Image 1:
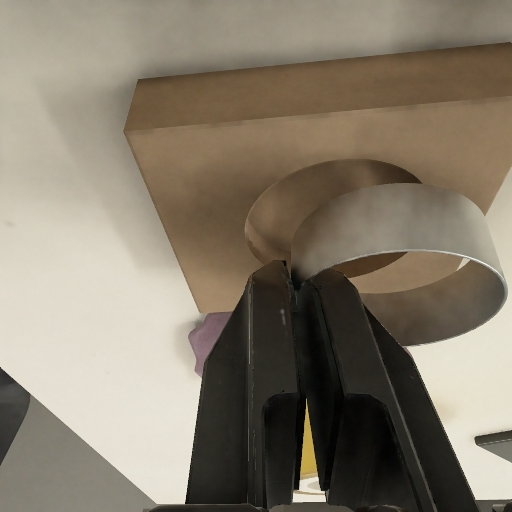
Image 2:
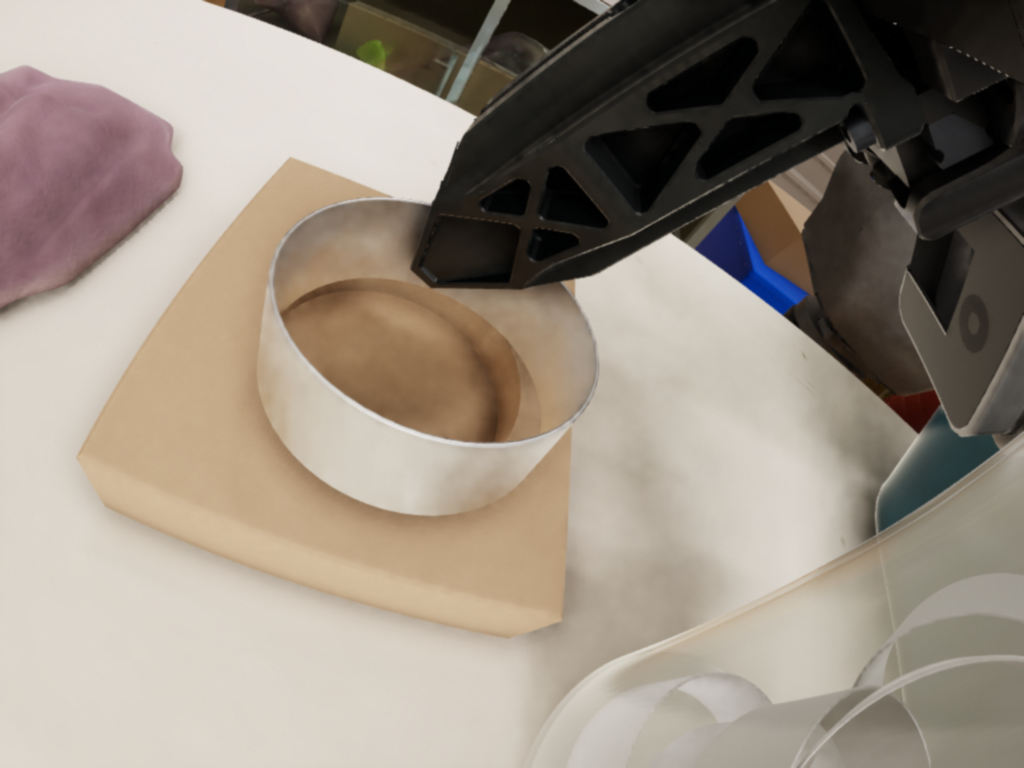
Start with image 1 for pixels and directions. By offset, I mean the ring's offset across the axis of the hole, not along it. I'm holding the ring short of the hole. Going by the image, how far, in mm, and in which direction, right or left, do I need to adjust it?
11.1 mm, left
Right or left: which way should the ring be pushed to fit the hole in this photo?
It should be pushed to the left.
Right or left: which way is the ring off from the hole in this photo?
It's off to the right.
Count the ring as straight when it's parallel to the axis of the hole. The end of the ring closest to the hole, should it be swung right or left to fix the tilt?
It should be swung left.
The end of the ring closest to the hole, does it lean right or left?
It leans right.
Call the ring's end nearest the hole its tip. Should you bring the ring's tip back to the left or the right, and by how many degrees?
The left, 5°
